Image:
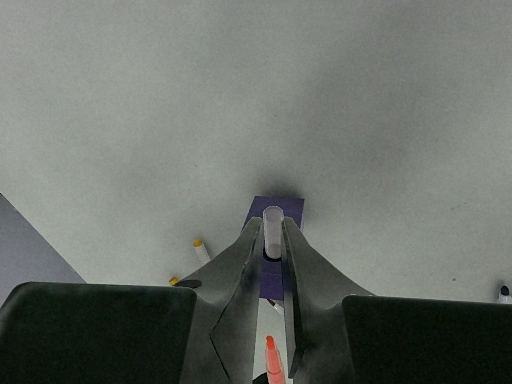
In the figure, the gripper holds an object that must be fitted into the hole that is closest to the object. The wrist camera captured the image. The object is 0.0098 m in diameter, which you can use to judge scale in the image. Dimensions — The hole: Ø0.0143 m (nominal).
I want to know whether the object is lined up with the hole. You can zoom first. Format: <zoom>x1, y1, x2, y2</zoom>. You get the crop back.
<zoom>200, 160, 320, 280</zoom>
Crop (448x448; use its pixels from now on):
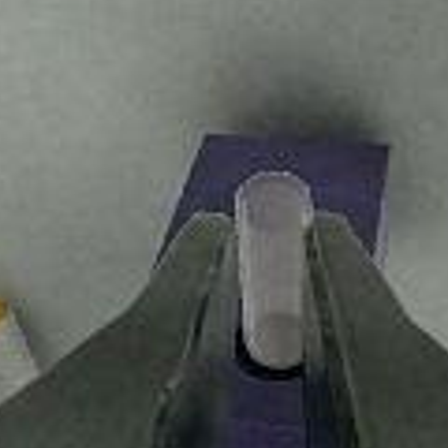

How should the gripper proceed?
Swing the object's back end 19° to the far side, pivoting on its leading end. Then push it straight in.

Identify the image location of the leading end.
(279, 337)

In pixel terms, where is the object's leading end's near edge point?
(280, 368)

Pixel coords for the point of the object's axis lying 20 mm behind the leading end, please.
(275, 264)

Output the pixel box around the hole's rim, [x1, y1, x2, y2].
[230, 311, 329, 381]

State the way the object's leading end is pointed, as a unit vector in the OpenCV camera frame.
[0.07, 0.62, 0.78]

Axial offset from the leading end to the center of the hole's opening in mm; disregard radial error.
1.7 mm

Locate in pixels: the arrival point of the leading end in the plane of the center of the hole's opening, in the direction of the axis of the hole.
(279, 345)
